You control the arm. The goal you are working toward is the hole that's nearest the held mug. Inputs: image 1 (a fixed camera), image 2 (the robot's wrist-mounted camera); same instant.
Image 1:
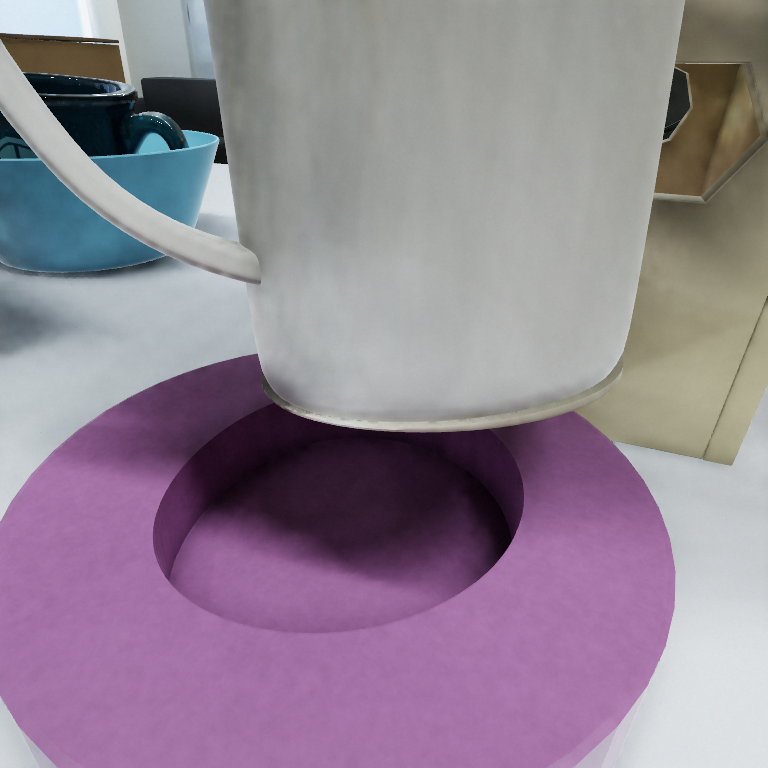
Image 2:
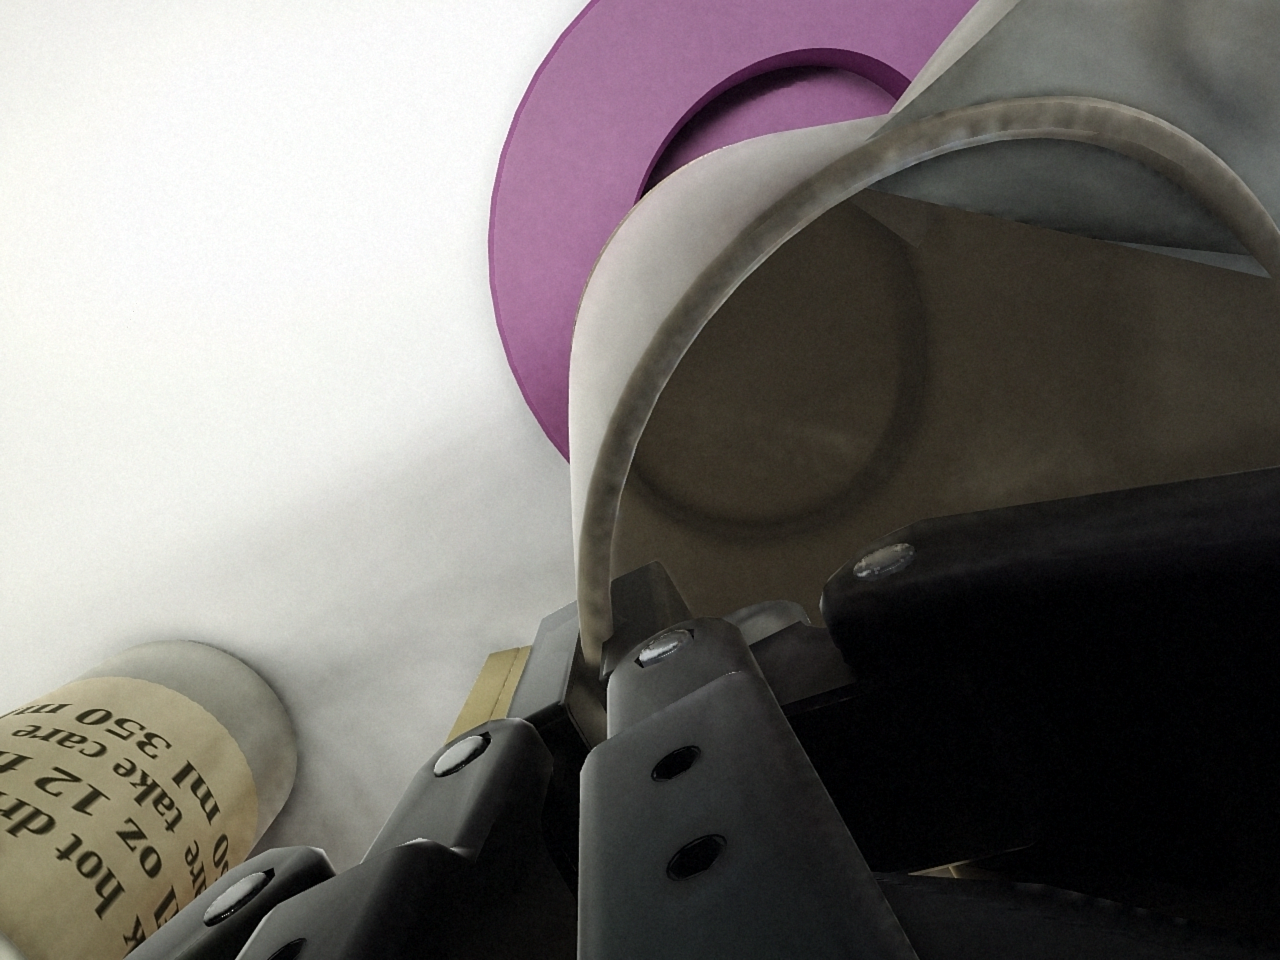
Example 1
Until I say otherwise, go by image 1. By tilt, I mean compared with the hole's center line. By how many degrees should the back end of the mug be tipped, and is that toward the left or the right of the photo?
3°, toward the right.
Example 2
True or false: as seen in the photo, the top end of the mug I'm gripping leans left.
True
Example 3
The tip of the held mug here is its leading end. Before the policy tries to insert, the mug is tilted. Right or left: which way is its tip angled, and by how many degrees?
Right, 3 degrees
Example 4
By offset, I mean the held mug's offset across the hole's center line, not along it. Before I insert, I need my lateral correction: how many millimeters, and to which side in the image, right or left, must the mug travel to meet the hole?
21 mm, left
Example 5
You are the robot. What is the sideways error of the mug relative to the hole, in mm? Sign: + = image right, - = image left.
+21 mm
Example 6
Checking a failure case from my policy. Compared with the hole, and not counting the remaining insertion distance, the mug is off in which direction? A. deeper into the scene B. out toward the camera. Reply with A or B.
A
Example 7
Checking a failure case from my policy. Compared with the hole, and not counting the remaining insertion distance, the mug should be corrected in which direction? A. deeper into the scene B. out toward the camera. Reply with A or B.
B
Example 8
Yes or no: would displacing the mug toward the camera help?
Yes
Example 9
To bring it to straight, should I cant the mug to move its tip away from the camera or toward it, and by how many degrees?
Tip away from the camera, 10°
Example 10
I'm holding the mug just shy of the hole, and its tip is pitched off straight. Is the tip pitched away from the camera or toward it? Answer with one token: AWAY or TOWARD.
TOWARD
